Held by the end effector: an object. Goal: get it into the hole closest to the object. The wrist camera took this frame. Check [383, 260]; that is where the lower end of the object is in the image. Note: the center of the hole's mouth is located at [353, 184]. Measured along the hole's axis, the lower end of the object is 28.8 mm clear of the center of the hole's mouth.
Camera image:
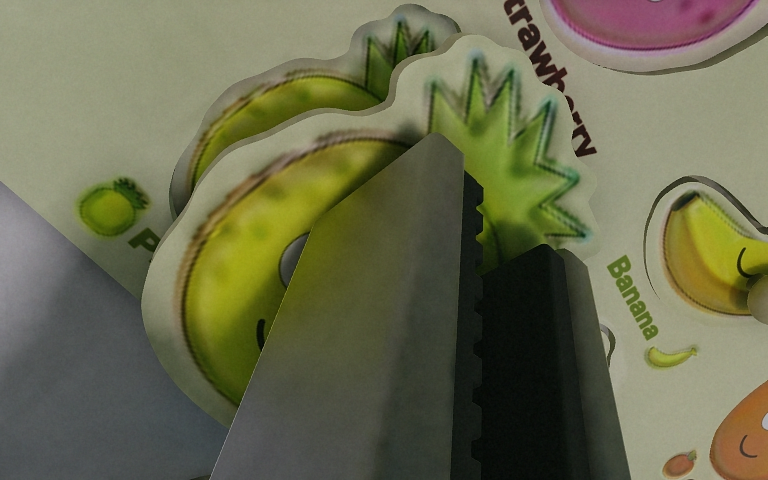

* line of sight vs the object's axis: 29.3 deg
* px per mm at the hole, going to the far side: 5.1
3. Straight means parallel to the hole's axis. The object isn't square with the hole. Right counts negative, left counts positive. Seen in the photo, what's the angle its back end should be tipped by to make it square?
5.1°
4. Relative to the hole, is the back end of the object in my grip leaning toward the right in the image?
Yes
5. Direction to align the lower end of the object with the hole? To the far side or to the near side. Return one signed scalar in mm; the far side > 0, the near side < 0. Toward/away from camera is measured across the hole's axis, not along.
0.6
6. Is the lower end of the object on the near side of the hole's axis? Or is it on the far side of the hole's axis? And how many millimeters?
near side, 0.6 mm
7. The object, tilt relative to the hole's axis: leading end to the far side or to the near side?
far side
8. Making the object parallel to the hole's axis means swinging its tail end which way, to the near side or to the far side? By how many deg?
far side, 3.2 deg
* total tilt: 6.0 deg
